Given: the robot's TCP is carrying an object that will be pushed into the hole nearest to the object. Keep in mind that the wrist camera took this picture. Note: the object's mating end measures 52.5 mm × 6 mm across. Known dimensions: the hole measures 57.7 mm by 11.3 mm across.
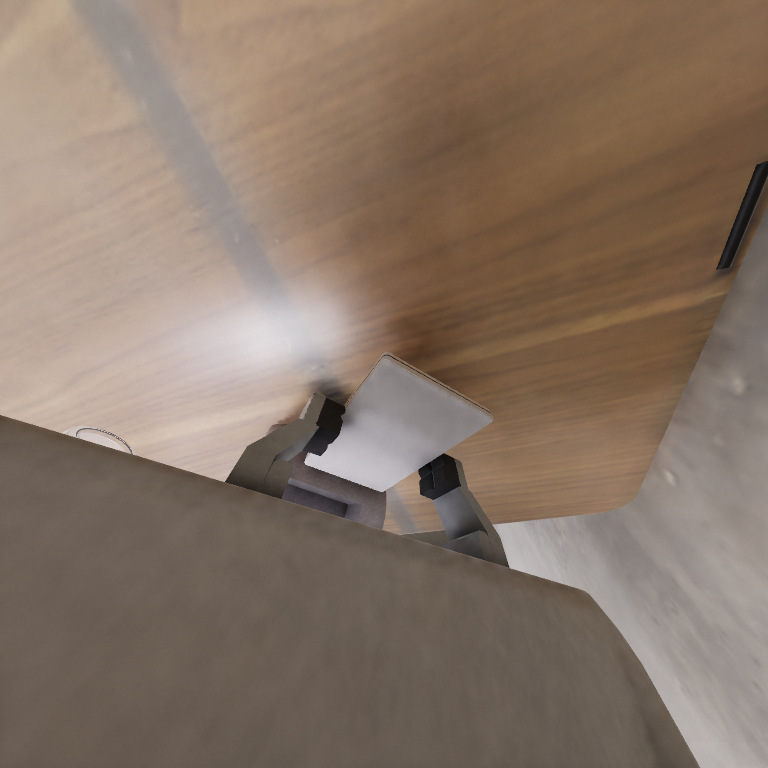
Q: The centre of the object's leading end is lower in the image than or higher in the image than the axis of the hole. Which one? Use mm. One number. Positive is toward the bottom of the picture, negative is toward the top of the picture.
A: -12.1
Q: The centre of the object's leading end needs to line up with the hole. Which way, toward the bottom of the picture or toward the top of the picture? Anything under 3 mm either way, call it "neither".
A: down
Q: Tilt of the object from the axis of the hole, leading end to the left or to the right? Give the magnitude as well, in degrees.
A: left, 10.0 deg
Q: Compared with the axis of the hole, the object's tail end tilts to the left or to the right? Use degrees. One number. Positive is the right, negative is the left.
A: 10.0
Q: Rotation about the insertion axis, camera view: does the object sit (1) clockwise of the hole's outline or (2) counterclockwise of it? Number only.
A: 2
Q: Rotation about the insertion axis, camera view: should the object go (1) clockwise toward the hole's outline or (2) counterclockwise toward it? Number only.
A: 1
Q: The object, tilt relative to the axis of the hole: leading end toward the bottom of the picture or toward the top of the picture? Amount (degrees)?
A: down, 16.7 deg
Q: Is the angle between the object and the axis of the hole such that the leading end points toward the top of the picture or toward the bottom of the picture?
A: down
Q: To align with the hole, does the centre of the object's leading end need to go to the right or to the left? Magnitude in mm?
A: left, 13.9 mm
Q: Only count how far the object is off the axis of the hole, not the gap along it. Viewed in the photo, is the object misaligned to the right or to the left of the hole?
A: Right
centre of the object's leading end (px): (344, 475)
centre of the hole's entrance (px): (314, 498)
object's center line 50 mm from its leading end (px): (395, 430)
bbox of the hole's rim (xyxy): [258, 470, 362, 524]
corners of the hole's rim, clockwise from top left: (269, 470), (362, 503), (357, 524), (258, 492)
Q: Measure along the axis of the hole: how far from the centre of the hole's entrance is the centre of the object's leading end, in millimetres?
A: Hard to tell from nearly end-on: roughly 0 to 16 mm. A look from the side would settle it.
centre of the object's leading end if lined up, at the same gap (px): (318, 497)
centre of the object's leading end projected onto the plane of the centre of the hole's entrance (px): (340, 476)
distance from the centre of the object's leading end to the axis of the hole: 18.4 mm
